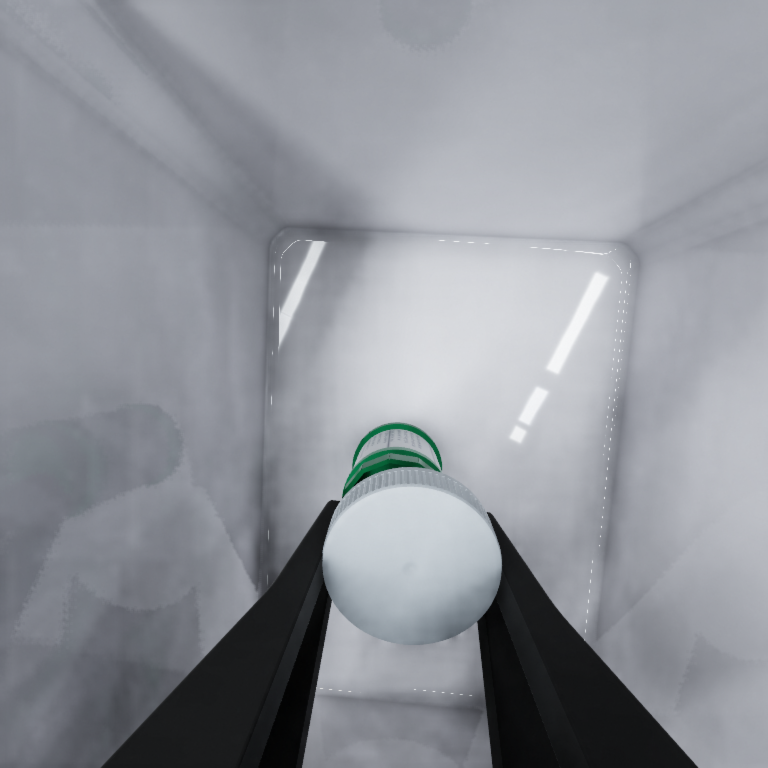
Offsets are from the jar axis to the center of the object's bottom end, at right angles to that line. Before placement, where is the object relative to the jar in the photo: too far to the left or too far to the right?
It's too far to the right.

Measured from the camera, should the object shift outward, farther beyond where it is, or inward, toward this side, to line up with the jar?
Outward

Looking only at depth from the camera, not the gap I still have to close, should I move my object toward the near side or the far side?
Toward the far side.

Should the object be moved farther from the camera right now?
Yes

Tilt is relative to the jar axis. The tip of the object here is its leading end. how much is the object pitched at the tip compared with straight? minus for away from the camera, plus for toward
+6°

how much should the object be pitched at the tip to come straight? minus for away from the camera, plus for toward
-6°

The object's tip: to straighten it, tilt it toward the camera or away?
Away, by 6°.
